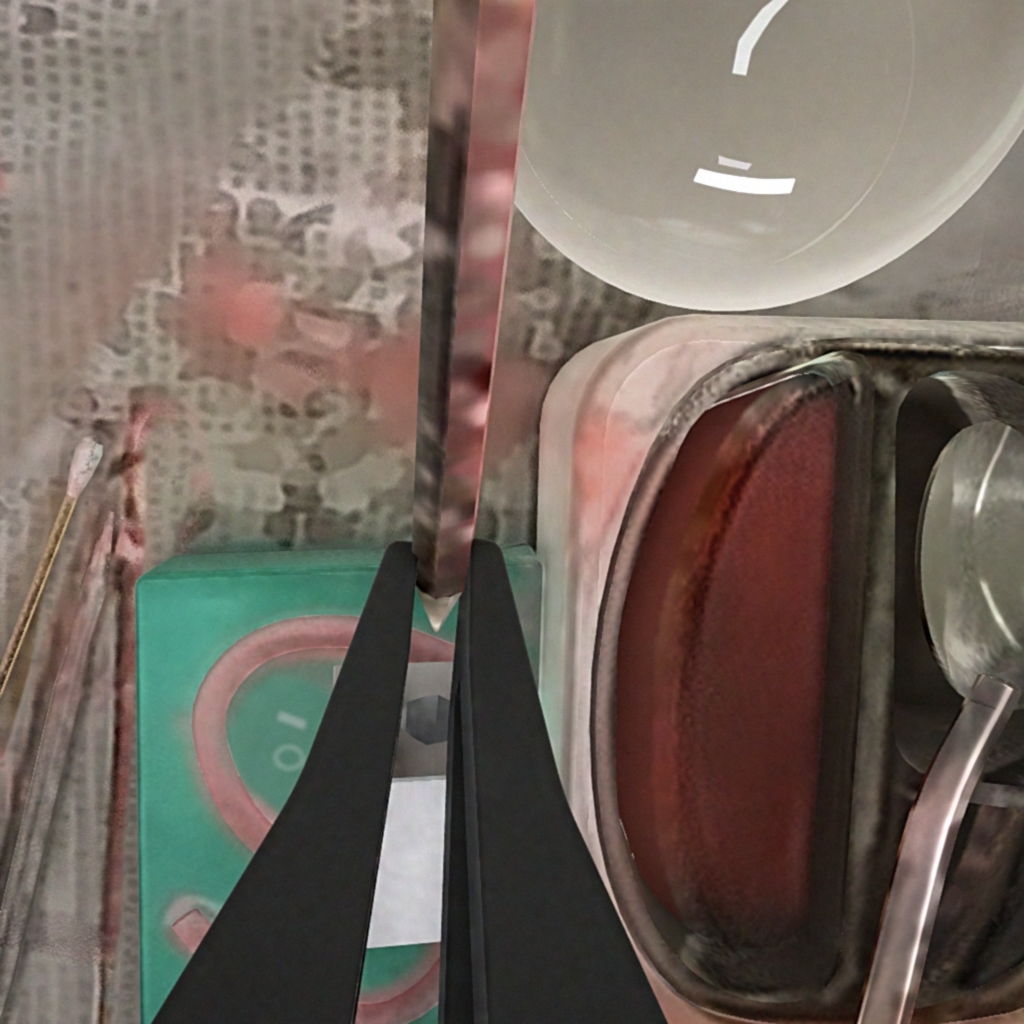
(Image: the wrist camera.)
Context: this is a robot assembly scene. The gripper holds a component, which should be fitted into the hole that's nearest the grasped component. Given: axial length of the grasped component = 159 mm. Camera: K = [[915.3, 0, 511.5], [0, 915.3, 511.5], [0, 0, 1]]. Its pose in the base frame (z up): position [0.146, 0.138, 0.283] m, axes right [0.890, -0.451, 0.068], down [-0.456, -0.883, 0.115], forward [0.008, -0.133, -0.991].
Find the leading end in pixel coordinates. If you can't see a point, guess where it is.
(436, 629)
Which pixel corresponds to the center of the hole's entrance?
(432, 719)
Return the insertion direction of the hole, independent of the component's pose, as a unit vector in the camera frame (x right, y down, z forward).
[-0.11, 0.81, 0.57]
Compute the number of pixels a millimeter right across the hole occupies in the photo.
7.4
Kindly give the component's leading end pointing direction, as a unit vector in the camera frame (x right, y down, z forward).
[-0.11, 0.65, 0.75]
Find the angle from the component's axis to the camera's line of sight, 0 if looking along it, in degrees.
34 degrees
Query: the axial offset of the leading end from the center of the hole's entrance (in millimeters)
14 mm
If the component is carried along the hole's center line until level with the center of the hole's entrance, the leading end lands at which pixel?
(430, 704)
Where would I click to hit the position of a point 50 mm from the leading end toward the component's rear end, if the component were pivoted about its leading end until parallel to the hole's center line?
(468, 251)
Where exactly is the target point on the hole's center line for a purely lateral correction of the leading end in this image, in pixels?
(439, 642)
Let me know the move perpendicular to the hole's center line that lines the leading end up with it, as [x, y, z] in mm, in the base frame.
[-0.2, -1.3, 2.2]
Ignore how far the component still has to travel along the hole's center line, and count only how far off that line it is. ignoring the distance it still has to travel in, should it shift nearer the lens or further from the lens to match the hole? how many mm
nearer the lens, 3 mm
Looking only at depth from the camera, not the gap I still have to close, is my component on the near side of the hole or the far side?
It's on the far side.
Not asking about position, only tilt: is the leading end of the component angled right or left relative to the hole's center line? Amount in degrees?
0 degrees
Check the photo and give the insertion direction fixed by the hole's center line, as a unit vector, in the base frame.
[-0.46, -0.74, -0.48]
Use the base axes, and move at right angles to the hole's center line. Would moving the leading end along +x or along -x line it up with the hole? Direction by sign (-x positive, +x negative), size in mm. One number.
0
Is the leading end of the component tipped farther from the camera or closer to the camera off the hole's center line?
Farther
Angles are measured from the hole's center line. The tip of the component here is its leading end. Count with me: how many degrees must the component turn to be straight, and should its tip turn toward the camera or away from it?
14 degrees, toward the camera.
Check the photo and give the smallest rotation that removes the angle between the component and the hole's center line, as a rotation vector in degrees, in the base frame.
[-11, 7, 0]
